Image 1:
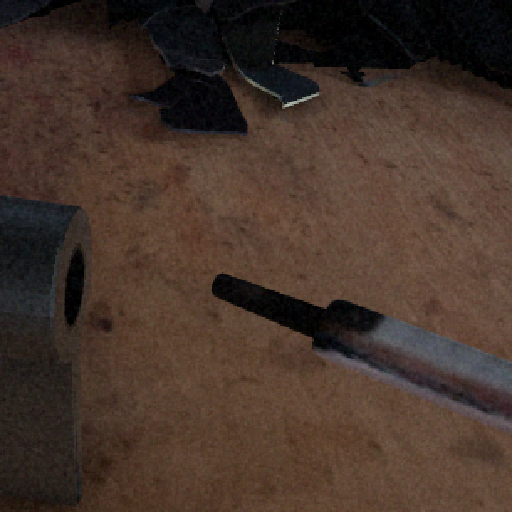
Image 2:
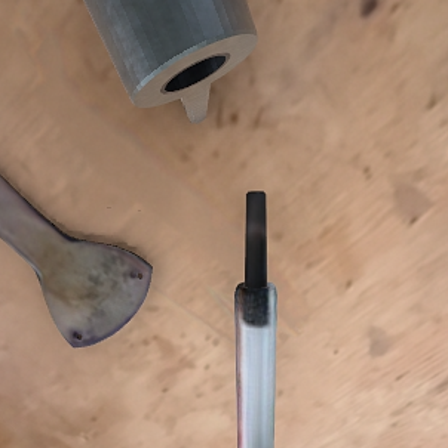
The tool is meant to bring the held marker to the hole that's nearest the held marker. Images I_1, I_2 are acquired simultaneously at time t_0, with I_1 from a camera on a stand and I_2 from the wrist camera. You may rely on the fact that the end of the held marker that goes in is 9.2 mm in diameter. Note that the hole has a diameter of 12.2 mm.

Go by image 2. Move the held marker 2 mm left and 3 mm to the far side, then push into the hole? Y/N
No. Swing the held marker's back end 22.9° right and 2.0° to the far side, pivoting on its leading end. Then make that move, and push it straight in.
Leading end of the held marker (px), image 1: [215, 283]
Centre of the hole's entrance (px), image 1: [75, 287]
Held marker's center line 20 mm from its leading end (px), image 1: [332, 328]
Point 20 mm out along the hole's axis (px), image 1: [197, 305]
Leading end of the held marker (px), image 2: [256, 190]
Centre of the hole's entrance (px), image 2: [195, 74]
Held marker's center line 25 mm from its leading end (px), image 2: [256, 314]
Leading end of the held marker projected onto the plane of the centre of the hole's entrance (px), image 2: [206, 63]
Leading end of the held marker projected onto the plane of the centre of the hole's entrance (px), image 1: [77, 263]
